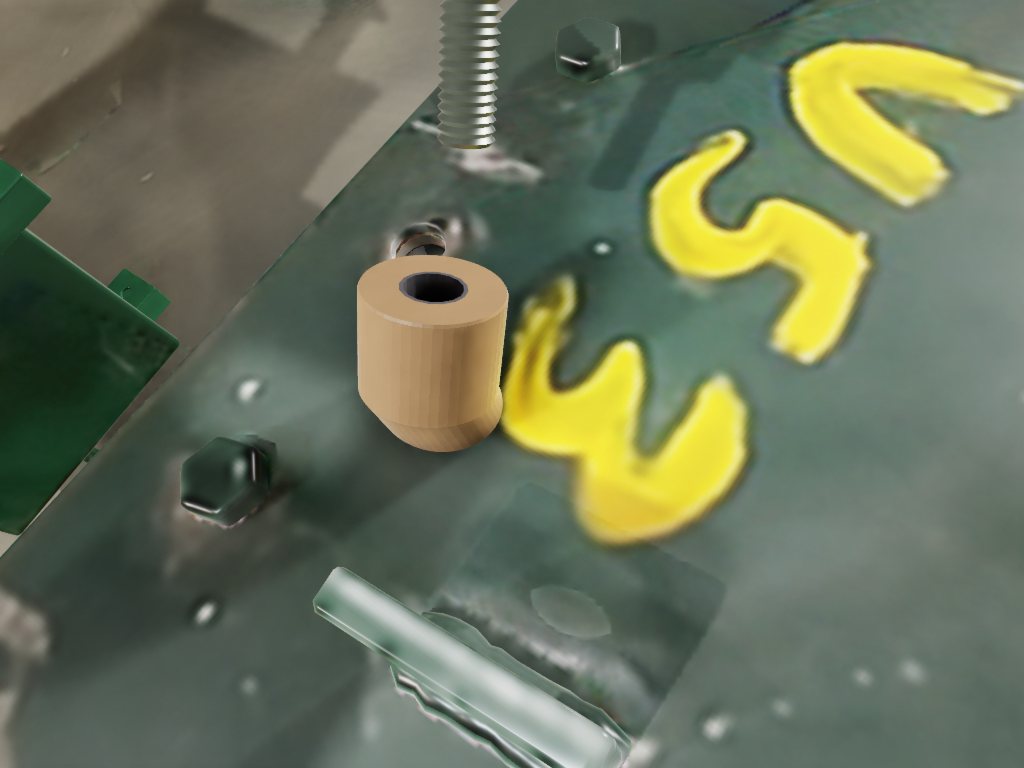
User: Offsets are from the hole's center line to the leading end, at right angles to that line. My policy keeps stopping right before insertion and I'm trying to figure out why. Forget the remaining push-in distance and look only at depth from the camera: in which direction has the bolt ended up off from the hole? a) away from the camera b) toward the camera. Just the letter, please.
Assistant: b
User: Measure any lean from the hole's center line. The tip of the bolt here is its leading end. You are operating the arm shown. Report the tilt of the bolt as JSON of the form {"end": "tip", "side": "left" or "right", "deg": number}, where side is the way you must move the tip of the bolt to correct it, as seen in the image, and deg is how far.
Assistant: {"end": "tip", "side": "left", "deg": 2}
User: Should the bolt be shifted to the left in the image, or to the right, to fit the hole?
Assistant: It should be shifted to the left.
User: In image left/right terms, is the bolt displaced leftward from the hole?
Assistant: No
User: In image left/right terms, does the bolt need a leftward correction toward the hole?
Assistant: Yes
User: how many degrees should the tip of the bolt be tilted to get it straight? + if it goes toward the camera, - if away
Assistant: -5°
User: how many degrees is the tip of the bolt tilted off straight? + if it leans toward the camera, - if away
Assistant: +5°
